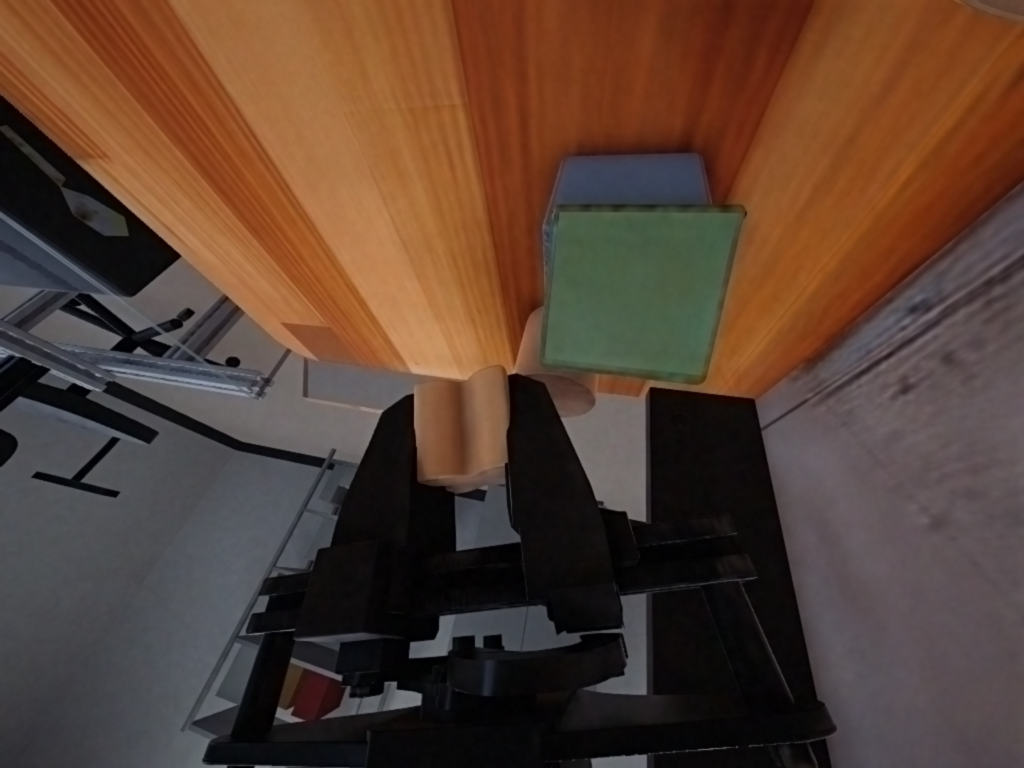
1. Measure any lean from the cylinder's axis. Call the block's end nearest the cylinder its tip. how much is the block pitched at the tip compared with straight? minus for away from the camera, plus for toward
+2.5°
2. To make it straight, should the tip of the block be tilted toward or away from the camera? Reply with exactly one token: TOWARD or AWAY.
AWAY
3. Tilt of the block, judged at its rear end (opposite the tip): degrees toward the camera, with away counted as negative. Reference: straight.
-2.5°
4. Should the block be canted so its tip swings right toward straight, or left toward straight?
Right
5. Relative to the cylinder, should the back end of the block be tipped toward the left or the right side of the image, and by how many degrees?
Toward the left side, 19.8 degrees
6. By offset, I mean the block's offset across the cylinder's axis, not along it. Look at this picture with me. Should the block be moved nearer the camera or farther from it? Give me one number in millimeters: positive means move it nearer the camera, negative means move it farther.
-11.1 mm
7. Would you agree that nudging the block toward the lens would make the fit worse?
Yes
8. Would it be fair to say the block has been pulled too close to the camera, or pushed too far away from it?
pulled
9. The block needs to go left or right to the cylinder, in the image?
Right
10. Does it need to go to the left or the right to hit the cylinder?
right
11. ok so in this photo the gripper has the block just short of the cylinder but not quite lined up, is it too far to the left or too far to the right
too far to the left
